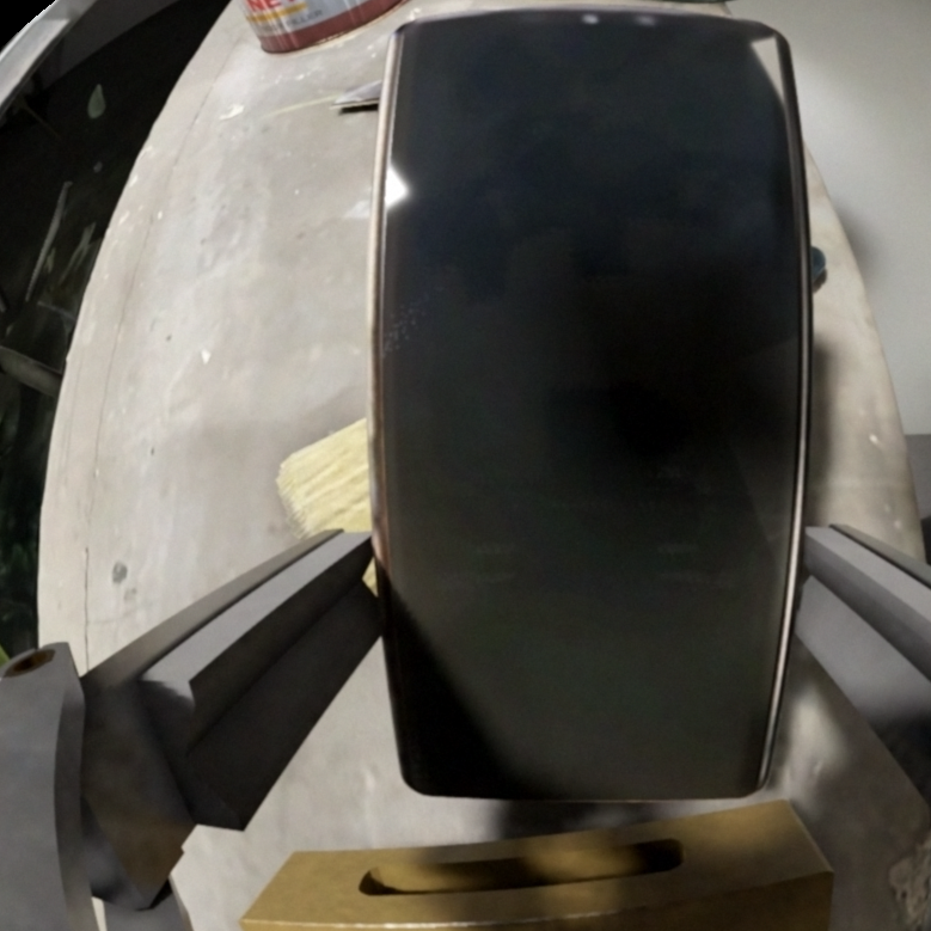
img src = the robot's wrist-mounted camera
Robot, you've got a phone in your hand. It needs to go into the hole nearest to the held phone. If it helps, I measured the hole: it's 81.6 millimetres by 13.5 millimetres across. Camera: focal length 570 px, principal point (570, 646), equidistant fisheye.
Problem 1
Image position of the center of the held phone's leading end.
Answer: (585, 791)

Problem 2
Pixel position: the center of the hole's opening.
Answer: (514, 872)

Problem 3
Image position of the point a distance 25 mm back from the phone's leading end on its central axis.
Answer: (587, 684)

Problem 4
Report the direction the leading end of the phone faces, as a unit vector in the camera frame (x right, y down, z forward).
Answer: [0.00, 0.94, 0.35]

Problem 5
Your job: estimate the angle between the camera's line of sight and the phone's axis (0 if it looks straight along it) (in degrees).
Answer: 55

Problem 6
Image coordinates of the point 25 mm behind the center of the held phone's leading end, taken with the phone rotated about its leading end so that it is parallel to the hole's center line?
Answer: (566, 680)

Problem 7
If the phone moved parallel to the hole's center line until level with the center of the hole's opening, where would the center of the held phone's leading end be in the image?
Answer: (599, 874)

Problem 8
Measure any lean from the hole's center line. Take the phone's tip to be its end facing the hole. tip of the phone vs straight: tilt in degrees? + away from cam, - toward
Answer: +9°

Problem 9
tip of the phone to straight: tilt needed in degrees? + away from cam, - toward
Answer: -9°

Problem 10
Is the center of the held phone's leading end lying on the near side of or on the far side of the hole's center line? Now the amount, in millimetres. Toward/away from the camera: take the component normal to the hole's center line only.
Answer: 7.6 mm to the near side

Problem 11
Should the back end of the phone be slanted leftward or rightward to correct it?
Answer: It should be slanted leftward.

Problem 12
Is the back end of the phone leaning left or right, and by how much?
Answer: Right, 8°
